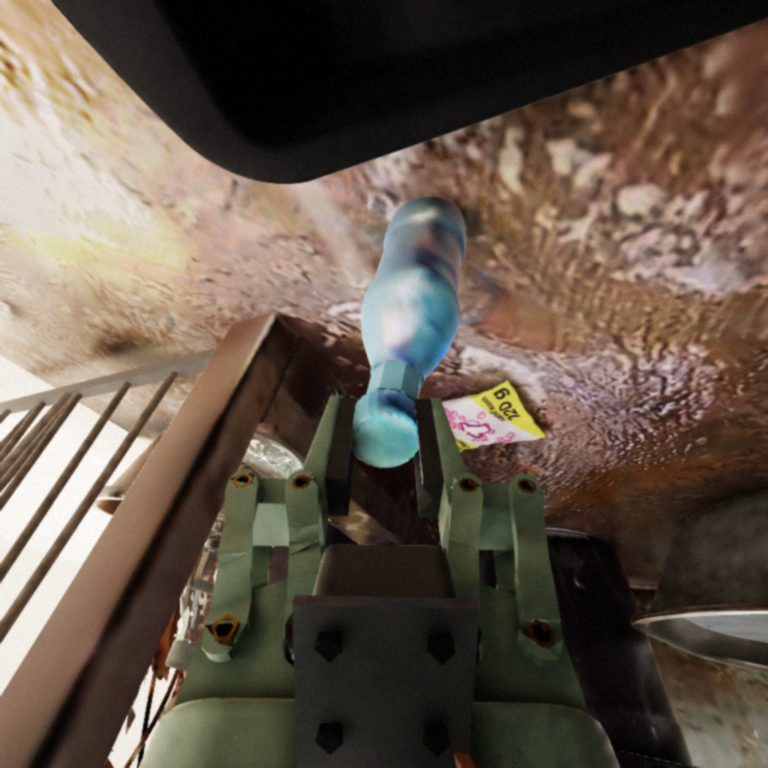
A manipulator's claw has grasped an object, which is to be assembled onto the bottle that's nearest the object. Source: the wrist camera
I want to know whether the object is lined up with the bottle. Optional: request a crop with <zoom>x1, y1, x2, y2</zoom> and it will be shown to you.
<zoom>340, 360, 450, 470</zoom>
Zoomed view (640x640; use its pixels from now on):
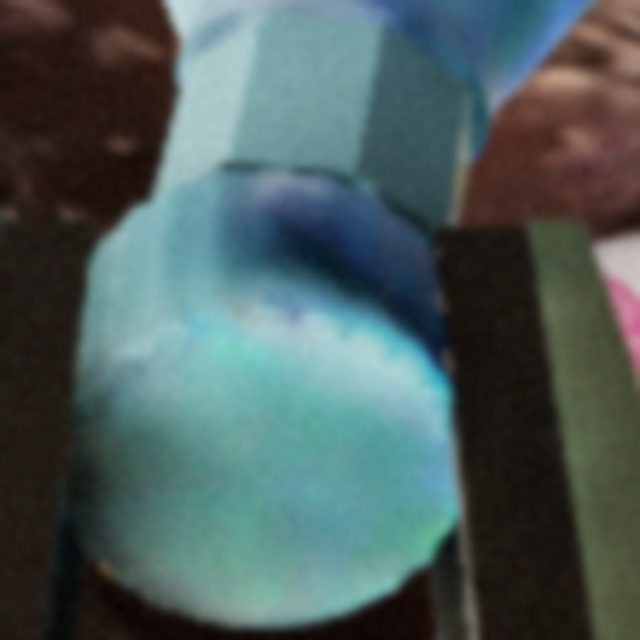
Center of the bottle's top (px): (301, 257)
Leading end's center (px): (263, 329)
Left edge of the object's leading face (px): (70, 303)
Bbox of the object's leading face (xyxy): [69, 163, 456, 480]
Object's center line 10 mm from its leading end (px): (262, 404)
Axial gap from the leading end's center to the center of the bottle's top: 7.6 mm
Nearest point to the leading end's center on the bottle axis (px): (285, 332)
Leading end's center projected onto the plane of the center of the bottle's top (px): (278, 254)

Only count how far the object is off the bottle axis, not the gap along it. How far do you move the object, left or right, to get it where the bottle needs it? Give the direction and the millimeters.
1.9 mm right

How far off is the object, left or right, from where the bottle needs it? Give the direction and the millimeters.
1.9 mm left

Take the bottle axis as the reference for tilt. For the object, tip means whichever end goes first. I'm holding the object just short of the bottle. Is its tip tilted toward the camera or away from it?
Away from the camera.

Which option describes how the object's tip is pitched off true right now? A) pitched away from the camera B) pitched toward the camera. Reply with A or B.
A

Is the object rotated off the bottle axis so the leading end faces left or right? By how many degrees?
7° left

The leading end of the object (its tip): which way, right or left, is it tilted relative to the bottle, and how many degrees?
Left, 7°
